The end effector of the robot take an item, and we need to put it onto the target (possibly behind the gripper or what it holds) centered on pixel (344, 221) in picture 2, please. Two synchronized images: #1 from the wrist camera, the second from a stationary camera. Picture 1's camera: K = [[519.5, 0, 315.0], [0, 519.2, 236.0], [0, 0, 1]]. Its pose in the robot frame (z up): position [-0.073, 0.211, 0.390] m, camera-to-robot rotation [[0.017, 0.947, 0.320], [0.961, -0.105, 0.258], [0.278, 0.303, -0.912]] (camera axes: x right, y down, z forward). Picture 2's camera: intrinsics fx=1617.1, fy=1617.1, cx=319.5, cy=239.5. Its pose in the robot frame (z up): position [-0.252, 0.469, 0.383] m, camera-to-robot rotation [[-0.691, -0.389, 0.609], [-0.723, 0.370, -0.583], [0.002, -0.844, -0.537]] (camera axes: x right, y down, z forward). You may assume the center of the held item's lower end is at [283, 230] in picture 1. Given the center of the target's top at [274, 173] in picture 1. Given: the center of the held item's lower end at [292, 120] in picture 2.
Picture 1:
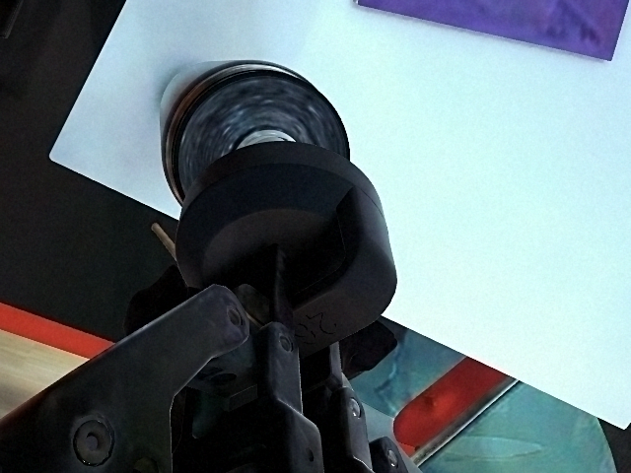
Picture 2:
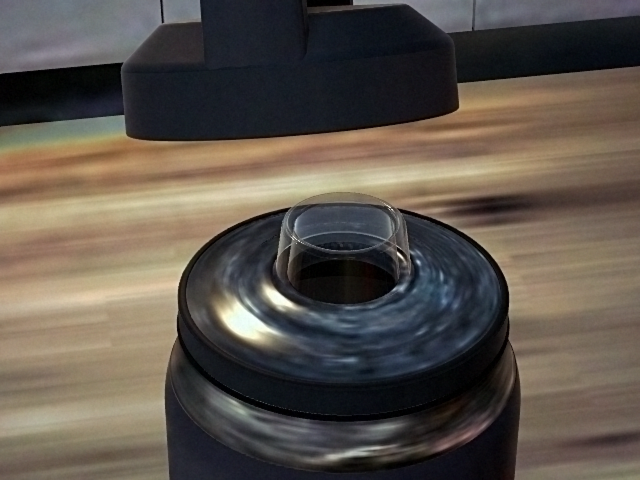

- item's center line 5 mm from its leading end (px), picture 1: [283, 238]
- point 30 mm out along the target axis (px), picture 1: [292, 189]
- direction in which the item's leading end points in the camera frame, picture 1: [-0.05, -0.62, 0.78]
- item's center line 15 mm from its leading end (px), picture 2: [287, 54]
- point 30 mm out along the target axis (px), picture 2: [345, 103]
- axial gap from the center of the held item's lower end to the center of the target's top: 18.2 mm
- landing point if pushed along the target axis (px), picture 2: [293, 189]
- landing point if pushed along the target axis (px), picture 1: [273, 217]

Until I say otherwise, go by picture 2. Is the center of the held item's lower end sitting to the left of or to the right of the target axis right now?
left

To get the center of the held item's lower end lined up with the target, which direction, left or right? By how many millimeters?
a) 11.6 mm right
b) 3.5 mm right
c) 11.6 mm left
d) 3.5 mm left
a

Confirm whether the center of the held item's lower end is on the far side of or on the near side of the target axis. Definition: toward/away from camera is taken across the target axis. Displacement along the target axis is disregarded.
far side

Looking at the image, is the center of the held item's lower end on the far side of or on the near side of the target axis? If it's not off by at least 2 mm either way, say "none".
far side

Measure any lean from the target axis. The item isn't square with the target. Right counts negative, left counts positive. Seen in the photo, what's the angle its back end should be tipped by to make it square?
-5°

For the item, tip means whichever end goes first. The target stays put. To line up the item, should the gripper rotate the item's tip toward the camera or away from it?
Rotate the tip 23° away from the camera.
